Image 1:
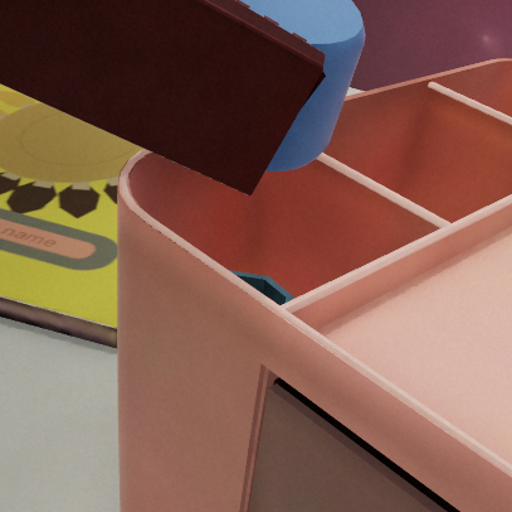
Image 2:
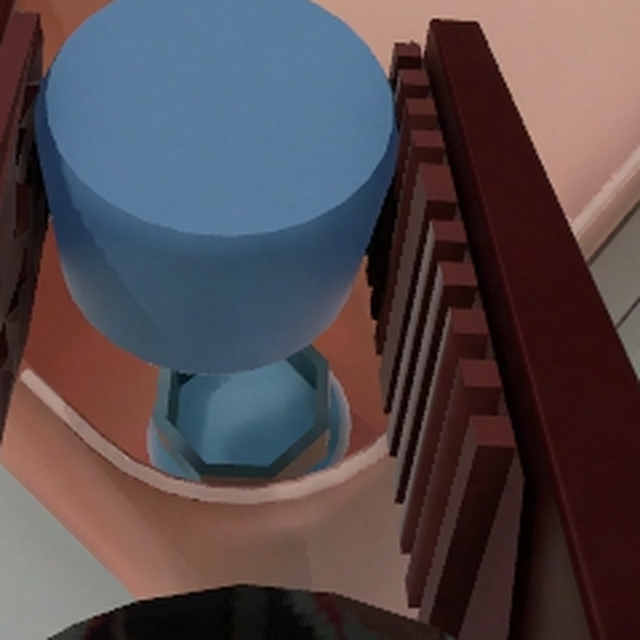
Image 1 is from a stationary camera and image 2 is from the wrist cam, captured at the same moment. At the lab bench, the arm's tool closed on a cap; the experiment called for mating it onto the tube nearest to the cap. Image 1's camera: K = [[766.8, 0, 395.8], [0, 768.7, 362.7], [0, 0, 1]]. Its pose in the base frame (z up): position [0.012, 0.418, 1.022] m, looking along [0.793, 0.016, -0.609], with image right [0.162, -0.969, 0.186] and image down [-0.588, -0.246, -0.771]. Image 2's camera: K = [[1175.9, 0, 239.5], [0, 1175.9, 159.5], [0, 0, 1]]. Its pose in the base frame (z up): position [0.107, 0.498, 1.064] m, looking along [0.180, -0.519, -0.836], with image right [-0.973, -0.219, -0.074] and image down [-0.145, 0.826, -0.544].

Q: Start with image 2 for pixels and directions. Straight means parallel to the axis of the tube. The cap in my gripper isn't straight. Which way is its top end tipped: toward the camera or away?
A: Away from the camera.
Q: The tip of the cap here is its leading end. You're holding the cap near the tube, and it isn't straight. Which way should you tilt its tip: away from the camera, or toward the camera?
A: away
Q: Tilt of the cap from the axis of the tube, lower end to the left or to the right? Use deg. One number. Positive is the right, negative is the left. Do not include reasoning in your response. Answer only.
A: -9
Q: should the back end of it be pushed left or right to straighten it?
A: left
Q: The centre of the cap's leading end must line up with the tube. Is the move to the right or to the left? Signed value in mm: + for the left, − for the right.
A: -1
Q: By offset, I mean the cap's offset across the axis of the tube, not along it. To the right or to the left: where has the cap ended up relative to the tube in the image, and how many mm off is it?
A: To the left, 1 mm
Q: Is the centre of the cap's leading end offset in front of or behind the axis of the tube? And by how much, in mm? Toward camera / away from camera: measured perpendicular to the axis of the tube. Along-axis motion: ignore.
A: 0 mm
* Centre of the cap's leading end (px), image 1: (248, 125)
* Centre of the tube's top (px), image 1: (239, 300)
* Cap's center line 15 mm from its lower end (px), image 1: (265, 36)
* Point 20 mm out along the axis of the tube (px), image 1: (246, 203)
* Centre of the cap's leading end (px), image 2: (208, 255)
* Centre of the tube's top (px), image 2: (242, 391)
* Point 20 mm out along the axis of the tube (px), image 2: (227, 314)
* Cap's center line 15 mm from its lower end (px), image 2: (217, 146)
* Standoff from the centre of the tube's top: 33 mm
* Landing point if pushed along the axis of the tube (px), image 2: (237, 396)
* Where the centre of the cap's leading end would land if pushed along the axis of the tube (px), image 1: (236, 298)
